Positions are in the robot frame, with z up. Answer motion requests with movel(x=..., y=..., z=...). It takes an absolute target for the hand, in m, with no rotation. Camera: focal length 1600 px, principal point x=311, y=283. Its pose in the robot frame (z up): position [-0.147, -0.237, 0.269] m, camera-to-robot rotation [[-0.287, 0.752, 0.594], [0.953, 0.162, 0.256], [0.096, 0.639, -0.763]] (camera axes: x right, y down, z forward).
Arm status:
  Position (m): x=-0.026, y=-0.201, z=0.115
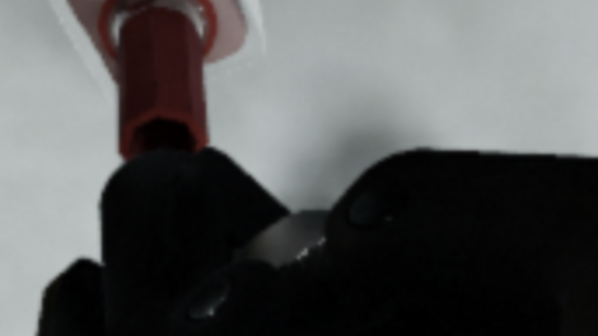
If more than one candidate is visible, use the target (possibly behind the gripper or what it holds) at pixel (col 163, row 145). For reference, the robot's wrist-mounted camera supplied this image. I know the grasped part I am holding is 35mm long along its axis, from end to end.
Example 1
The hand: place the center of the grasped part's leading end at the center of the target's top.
movel(x=-0.023, y=-0.200, z=0.097)
